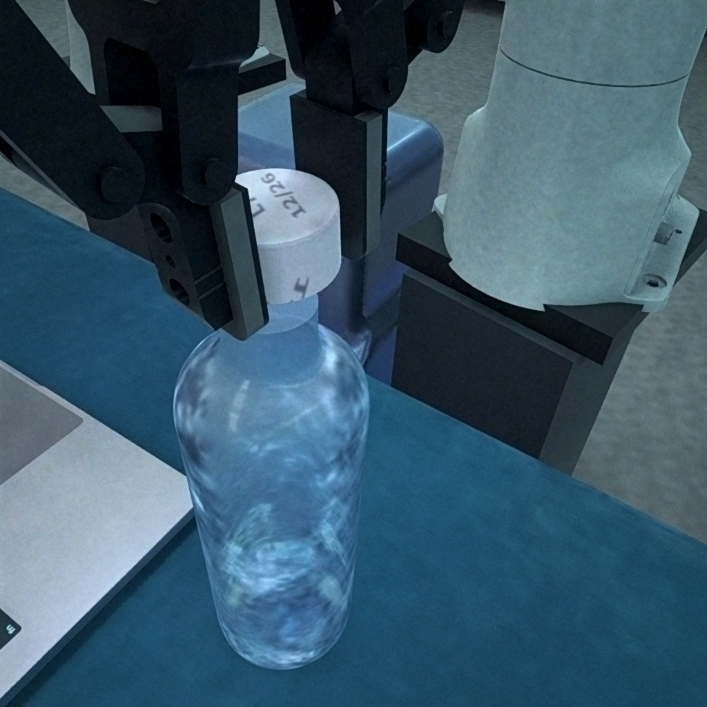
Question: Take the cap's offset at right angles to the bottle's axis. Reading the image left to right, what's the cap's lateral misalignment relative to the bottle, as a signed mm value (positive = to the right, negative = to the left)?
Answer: +2.6 mm

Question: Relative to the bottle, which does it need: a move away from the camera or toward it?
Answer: toward

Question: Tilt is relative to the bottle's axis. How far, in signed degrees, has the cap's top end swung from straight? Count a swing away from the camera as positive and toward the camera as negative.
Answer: -3°

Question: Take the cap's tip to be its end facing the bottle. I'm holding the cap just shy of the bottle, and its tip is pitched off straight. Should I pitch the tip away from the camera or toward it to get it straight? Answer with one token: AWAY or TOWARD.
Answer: TOWARD

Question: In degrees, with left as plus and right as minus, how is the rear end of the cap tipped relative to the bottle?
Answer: +3°
